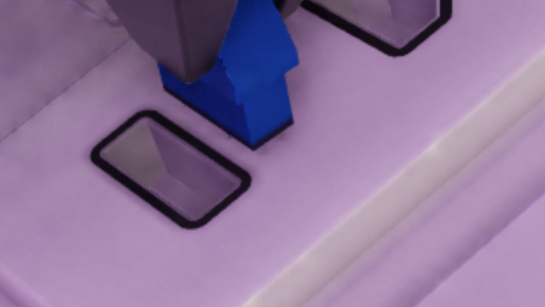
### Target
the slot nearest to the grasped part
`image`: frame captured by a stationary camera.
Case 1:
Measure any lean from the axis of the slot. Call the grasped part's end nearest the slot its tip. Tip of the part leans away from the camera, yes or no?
No
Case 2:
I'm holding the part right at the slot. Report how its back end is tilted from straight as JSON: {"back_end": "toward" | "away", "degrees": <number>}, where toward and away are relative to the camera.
{"back_end": "away", "degrees": 2}
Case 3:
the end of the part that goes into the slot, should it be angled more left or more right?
right
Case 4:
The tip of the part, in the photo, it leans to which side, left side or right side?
left
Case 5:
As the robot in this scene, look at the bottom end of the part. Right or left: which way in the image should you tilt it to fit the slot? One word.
right
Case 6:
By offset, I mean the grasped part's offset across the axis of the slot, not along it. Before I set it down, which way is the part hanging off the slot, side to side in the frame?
Right
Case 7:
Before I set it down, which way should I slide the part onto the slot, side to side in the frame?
Left
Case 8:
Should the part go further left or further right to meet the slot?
left
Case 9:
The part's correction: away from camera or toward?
Toward the camera.
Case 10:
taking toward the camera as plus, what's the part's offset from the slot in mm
-3.4 mm
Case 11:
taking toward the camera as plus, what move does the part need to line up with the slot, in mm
+3.4 mm
